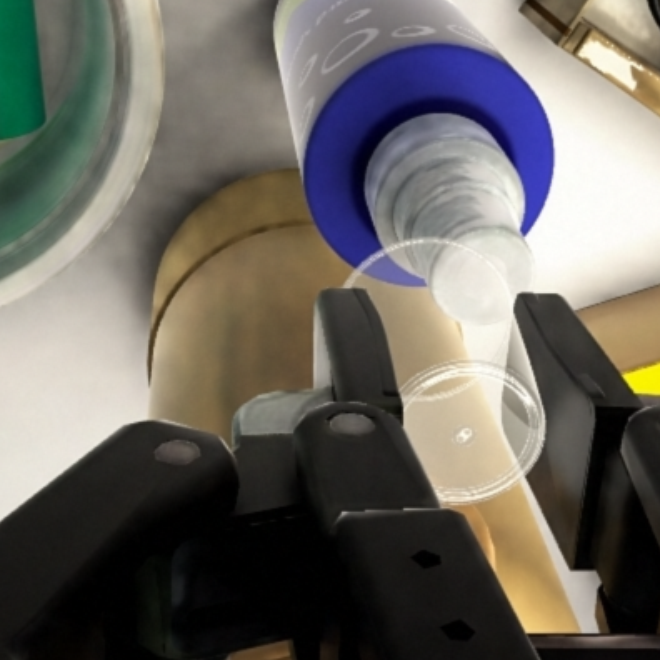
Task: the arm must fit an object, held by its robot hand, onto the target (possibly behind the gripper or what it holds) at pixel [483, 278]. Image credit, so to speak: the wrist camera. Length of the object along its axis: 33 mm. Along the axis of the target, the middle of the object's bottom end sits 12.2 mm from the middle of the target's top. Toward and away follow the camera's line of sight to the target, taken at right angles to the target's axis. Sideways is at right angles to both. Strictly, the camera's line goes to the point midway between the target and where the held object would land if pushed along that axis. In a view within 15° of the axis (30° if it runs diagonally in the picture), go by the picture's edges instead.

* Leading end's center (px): (423, 320)
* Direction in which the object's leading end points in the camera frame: [-0.05, -0.40, 0.92]
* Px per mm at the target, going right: 6.3
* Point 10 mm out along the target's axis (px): (496, 304)
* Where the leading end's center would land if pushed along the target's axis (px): (411, 287)
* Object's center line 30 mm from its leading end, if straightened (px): (459, 423)
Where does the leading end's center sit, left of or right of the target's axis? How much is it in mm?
Left, 11.1 mm
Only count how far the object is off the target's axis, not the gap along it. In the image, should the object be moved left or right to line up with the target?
Right
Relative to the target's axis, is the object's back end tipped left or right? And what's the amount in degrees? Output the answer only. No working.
0 degrees
